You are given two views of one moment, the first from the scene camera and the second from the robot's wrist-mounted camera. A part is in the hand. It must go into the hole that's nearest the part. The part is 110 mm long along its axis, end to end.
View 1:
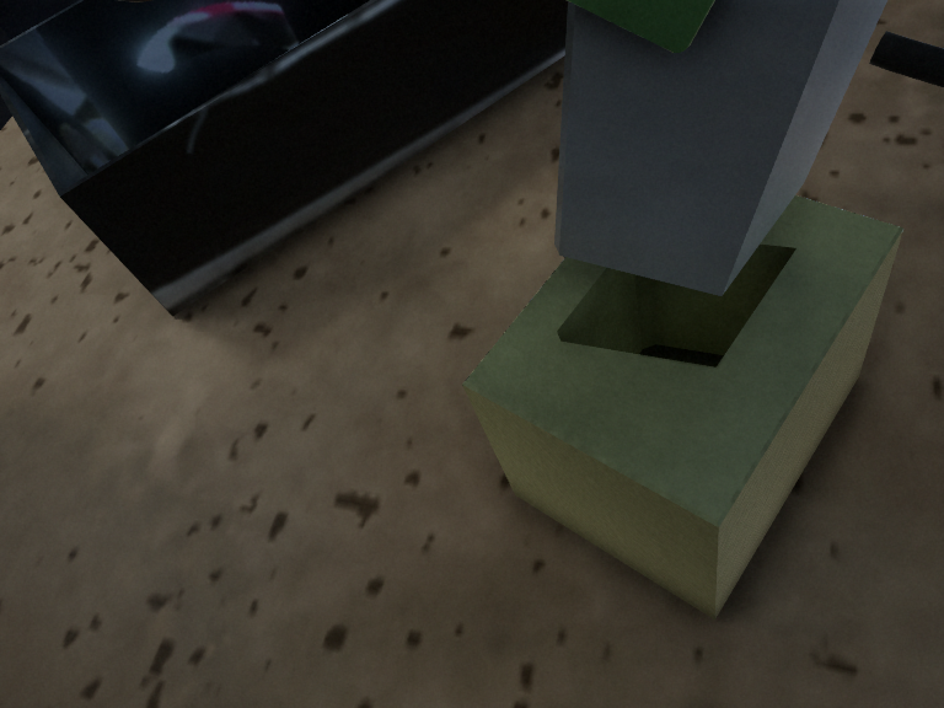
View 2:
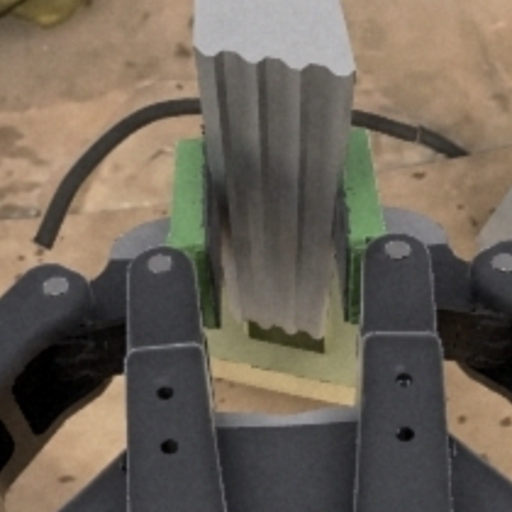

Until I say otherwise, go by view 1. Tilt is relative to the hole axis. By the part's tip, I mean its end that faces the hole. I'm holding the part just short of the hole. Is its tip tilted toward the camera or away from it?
Away from the camera.
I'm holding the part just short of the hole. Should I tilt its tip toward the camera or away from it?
Toward the camera.
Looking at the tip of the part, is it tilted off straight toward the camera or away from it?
Away
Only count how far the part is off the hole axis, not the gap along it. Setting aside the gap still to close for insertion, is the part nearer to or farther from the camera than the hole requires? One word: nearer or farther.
farther
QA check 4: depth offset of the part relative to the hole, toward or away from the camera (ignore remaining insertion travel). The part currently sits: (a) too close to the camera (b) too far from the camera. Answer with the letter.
b
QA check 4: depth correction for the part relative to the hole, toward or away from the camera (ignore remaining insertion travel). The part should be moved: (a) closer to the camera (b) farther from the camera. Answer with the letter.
a
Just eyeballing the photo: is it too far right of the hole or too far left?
It's too far right.
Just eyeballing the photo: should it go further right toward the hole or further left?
It should go further left.
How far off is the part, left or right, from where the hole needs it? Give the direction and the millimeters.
1 mm right
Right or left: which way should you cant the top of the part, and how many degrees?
Left, 11 degrees
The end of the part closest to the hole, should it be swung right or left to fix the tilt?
It should be swung right.
